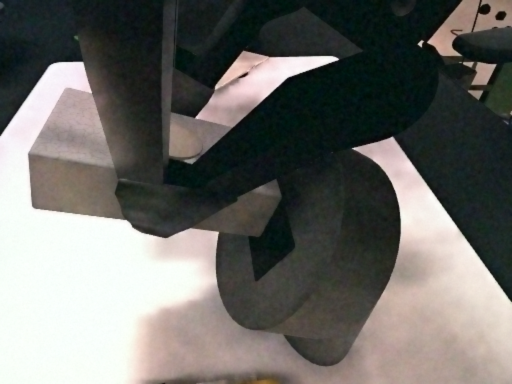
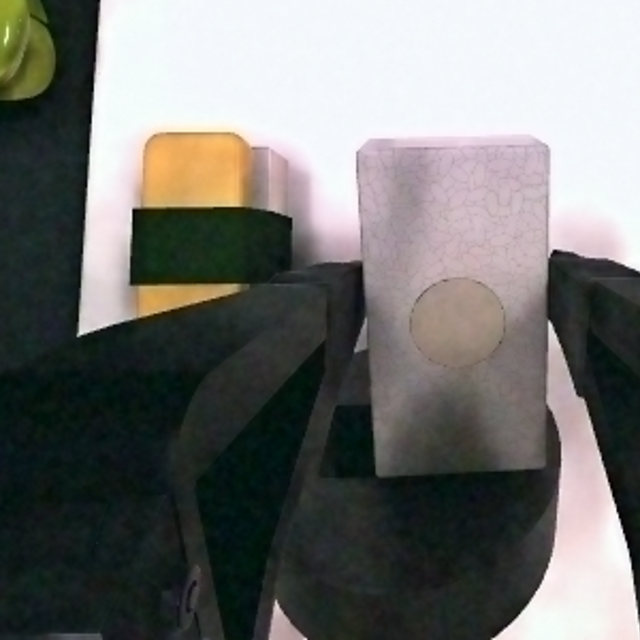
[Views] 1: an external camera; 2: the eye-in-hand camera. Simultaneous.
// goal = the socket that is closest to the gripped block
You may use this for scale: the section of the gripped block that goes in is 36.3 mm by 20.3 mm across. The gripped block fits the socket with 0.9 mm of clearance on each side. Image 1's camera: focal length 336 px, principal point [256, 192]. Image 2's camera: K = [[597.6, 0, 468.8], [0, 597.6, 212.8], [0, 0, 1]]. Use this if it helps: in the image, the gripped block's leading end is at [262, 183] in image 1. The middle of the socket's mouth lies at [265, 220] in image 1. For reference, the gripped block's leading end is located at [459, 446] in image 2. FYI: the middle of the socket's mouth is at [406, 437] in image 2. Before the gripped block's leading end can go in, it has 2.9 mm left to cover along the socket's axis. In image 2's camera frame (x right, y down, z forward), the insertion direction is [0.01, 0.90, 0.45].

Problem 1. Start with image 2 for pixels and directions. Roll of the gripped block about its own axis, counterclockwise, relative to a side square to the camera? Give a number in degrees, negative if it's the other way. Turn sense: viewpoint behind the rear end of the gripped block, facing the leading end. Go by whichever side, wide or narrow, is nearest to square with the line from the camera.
1.5
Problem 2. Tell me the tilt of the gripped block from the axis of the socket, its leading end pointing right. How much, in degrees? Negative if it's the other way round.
-0.9
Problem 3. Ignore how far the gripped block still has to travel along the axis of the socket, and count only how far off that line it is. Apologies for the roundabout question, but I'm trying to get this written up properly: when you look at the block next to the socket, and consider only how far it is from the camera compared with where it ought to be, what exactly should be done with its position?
Move it farther from the camera
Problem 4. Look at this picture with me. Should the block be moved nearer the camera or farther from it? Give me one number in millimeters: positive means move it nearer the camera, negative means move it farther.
-6.7 mm
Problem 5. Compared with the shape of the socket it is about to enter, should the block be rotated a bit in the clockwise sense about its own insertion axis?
Yes
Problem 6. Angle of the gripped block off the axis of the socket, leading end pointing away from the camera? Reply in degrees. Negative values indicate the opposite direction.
-13.0
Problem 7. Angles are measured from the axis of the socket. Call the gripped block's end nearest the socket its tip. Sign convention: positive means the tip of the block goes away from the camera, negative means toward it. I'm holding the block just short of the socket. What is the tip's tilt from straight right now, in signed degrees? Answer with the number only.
-13.0
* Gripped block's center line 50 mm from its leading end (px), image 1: [118, 156]
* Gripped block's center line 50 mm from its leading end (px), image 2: [454, 234]
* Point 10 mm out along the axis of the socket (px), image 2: [404, 405]
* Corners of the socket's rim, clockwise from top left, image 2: [335, 405], [484, 401], [488, 473], [317, 478]
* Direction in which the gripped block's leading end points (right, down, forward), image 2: [0.02, 0.97, 0.23]
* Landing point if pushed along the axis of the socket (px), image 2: [460, 455]
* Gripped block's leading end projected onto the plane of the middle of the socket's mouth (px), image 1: [268, 185]
